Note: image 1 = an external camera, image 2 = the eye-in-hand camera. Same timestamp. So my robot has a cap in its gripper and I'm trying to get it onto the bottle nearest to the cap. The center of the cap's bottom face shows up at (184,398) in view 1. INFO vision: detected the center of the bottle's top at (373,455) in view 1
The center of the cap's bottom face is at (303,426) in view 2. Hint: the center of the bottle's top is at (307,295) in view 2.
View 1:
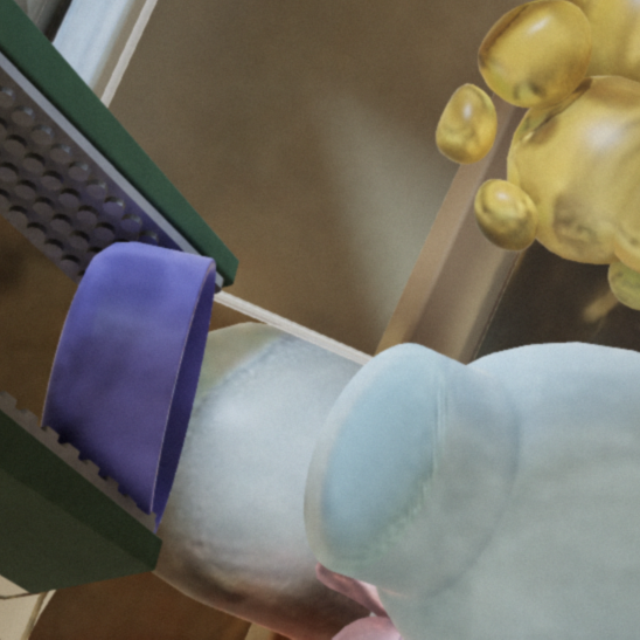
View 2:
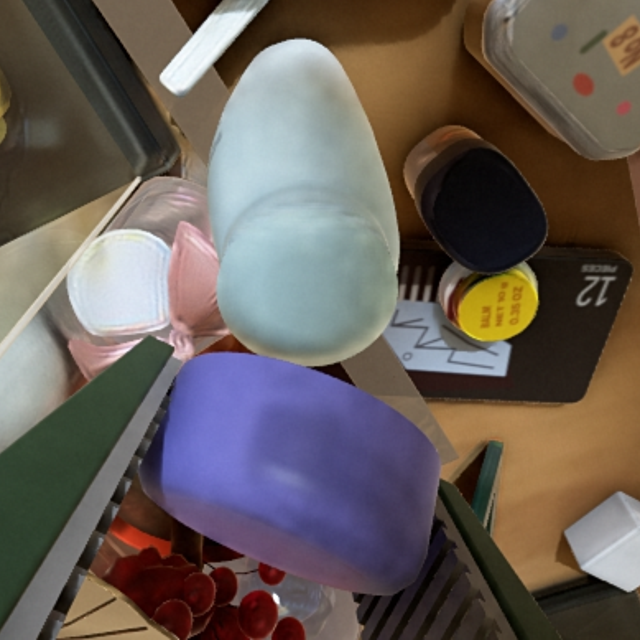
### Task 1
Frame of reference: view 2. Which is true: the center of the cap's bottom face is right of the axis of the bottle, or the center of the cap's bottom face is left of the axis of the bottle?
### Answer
left

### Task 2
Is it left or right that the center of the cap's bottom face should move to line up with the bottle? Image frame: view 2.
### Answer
right

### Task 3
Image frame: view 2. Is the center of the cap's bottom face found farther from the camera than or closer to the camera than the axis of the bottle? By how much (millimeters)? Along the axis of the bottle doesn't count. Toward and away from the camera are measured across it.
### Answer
3 mm farther

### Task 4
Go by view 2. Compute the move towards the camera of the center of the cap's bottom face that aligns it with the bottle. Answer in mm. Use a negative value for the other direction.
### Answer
3

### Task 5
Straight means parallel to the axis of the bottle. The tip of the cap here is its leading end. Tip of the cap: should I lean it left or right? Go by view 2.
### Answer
Left.

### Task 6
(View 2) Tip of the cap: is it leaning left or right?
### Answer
Right.

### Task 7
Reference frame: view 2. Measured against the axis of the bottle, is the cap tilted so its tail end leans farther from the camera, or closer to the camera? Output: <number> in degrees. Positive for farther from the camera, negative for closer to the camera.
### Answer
24
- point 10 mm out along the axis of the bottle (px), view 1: (322,435)
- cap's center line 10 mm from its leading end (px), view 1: (117,384)
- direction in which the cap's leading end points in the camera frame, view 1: [0.97, 0.21, 0.08]
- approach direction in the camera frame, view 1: [0.76, 0.38, 0.53]
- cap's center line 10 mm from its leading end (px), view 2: (281,492)
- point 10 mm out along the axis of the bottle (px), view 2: (307,323)
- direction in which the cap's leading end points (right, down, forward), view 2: [0.33, -0.73, 0.60]
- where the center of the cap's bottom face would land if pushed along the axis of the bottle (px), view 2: (302,308)
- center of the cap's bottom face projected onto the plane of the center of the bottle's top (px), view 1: (360,467)

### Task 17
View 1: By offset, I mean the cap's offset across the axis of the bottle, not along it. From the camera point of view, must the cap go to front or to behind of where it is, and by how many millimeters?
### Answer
To front, 3 mm

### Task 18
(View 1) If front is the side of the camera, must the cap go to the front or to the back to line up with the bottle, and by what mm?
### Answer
To the front, 3 mm.
